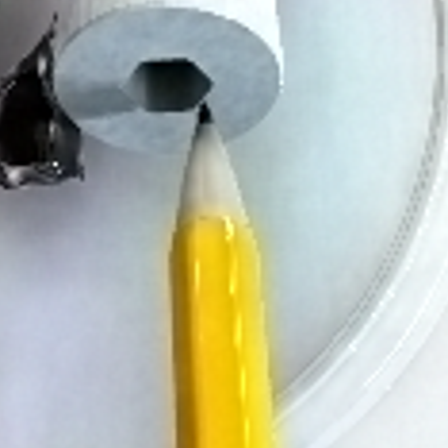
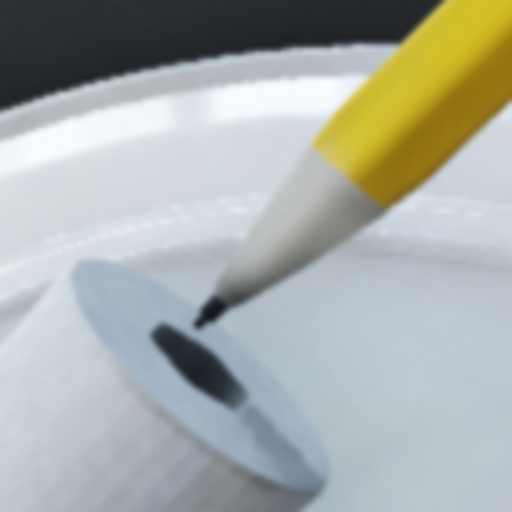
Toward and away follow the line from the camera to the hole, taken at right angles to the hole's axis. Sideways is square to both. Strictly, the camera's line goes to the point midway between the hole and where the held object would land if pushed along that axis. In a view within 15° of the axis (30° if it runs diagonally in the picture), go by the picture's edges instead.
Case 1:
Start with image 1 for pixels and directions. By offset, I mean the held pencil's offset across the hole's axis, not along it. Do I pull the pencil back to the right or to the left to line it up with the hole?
left
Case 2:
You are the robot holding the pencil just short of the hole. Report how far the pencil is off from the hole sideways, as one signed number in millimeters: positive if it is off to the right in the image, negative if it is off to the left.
+3.3 mm
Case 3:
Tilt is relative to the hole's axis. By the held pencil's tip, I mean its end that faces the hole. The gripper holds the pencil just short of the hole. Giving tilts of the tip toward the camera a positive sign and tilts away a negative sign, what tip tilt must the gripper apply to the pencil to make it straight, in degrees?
-6°
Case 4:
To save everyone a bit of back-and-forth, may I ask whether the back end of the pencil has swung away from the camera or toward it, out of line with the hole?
Away
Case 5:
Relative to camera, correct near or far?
Near
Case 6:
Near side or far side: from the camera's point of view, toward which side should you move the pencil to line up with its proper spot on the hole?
Near side
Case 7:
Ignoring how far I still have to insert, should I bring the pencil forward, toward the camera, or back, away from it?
I should bring it forward.
